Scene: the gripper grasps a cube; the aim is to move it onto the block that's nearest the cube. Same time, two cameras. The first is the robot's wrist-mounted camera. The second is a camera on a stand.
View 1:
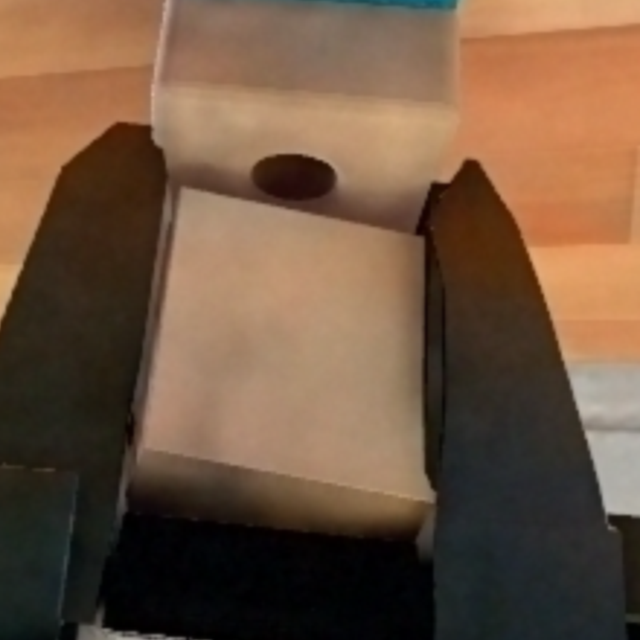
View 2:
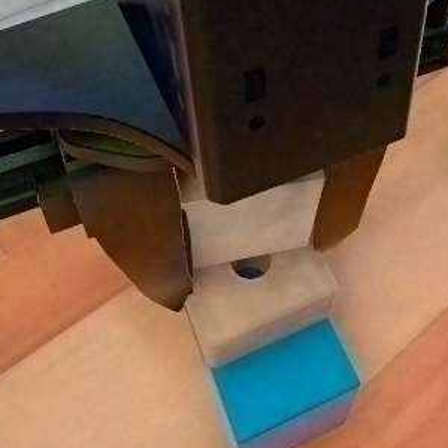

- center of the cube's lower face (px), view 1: (285, 285)
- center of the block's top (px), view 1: (294, 184)
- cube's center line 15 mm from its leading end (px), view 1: (276, 406)
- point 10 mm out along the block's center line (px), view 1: (287, 267)
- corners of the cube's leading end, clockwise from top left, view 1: (180, 185), (460, 243), (372, 367), (136, 321)
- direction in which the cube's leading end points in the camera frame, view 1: [0.12, -0.80, 0.58]
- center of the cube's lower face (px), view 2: (227, 199)
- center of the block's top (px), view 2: (249, 256)
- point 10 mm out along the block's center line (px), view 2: (249, 232)
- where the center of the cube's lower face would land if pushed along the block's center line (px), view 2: (227, 212)
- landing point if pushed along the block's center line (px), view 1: (289, 240)

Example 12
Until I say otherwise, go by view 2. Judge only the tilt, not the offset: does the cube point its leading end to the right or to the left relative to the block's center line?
left

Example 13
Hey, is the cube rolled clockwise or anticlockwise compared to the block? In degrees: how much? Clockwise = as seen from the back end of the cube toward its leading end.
10.8° clockwise

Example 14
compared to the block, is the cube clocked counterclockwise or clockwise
clockwise

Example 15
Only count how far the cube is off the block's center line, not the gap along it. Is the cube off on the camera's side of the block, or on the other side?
the other side

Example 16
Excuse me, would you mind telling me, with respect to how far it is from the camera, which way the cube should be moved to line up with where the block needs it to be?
Nearer the camera

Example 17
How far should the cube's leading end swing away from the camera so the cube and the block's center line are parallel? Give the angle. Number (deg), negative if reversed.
-3.8

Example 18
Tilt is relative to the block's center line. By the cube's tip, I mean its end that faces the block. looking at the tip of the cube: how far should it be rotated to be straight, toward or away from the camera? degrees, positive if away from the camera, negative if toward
-3.8°
